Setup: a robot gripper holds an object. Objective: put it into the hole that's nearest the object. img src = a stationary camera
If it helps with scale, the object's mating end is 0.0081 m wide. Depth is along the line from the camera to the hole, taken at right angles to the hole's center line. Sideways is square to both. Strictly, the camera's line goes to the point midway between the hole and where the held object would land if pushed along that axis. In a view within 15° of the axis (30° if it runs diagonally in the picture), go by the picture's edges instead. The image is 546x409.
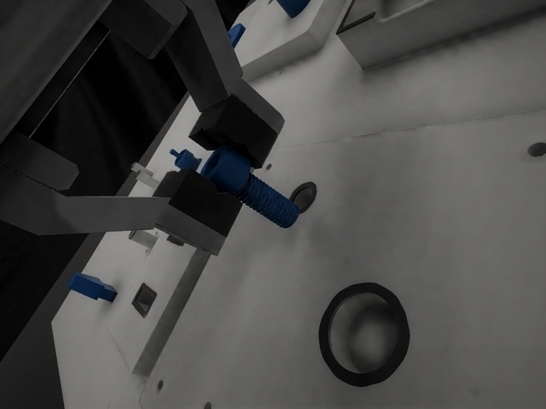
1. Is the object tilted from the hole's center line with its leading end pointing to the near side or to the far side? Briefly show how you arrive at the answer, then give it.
If it were straight, the object would be seen about 53° from end-on
It's seen about 58° from end-on
Its tail end leans 58 - 53 = 5° to the far side, so its leading end points to the near side
=> near side
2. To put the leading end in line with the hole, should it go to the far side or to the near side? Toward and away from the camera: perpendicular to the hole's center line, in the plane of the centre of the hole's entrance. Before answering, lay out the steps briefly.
Leading end at (289, 216), hole at (301, 198)
Gap along the axis ≈ 7.6 mm
Pushed straight in, it lands at (305, 228)
Its miss has a component of 21.1 px to the near side
Scale that way ≈ 1.92 px/mm
Offset = 21.1 / 1.92 = 11.0 mm
=> far side
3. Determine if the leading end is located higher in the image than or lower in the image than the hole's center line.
lower
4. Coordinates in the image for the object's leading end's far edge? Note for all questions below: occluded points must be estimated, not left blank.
(284, 212)
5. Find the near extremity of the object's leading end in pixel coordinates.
(295, 221)
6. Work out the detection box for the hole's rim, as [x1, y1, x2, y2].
[291, 187, 312, 209]
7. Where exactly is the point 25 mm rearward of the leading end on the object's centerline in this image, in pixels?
(221, 171)
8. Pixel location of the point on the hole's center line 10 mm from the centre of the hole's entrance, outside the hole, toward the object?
(281, 182)
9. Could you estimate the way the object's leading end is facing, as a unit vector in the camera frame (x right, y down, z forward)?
[0.73, 0.49, 0.47]
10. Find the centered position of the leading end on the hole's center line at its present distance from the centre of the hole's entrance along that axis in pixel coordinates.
(286, 186)
